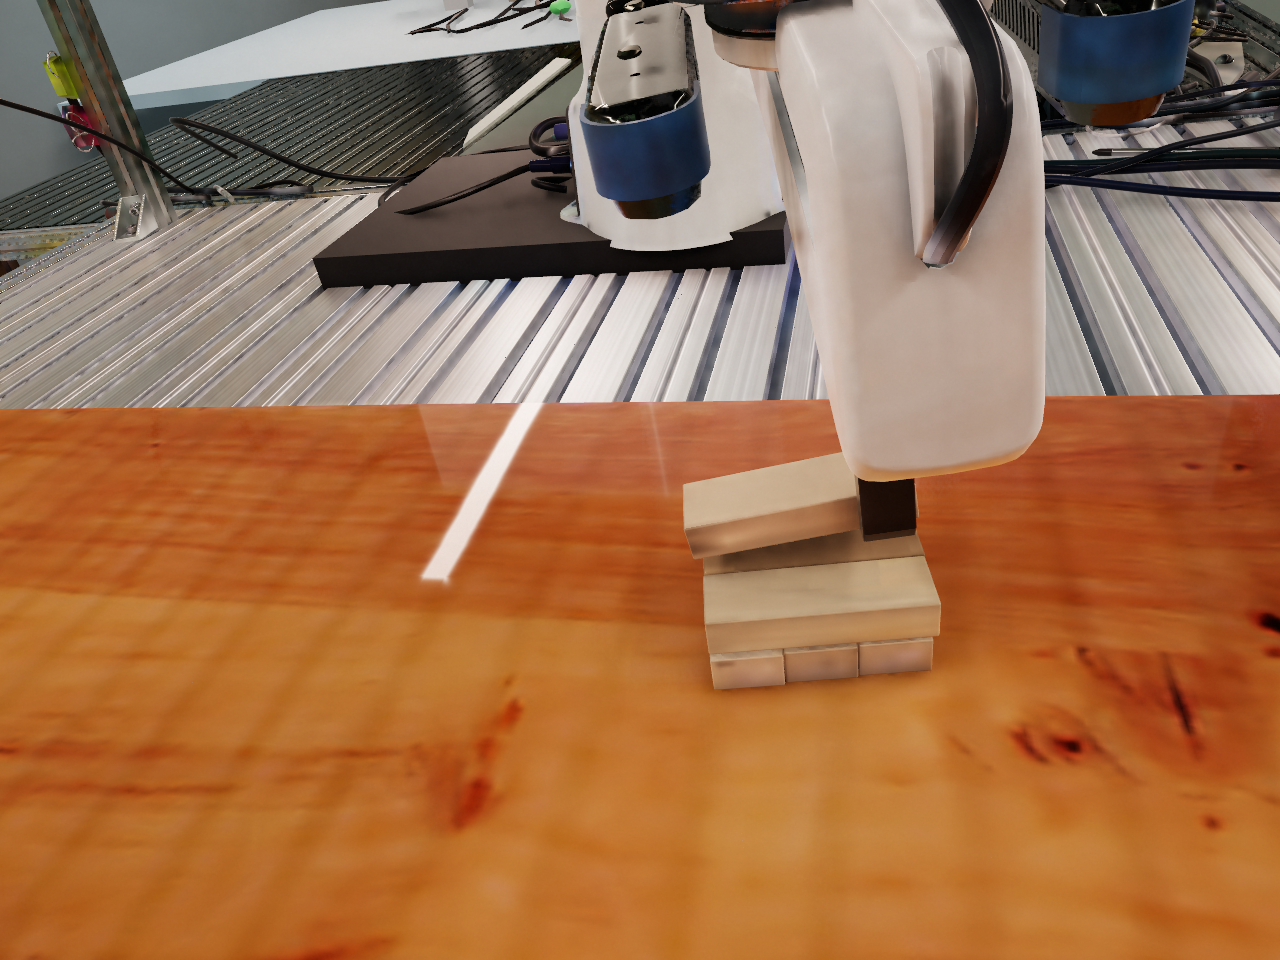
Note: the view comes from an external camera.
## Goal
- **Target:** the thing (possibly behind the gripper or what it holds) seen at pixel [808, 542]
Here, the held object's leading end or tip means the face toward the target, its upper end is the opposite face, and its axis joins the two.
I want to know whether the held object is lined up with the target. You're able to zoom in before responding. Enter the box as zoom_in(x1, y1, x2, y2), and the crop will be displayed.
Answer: zoom_in(600, 340, 1040, 780)
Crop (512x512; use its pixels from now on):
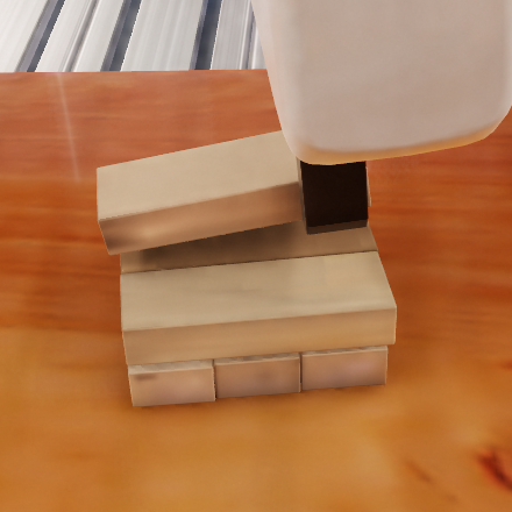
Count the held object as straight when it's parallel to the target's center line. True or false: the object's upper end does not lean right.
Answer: true
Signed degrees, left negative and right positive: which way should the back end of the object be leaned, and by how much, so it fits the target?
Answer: +7°
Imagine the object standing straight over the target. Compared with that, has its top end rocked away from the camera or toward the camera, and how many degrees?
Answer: Toward the camera, 4 degrees.
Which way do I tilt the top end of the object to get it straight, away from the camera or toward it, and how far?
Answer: Away from the camera, 4 degrees
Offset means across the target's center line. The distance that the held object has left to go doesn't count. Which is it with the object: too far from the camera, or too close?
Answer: Too close to the camera, 3 mm.
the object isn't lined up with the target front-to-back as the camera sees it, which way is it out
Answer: forward, toward the camera
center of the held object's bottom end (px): (232, 205)
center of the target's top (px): (243, 235)
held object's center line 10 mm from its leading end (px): (227, 179)
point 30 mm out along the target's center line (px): (238, 154)
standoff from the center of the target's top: 14 mm
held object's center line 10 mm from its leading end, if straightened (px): (231, 177)
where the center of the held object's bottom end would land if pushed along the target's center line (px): (234, 242)
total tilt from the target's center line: 8°
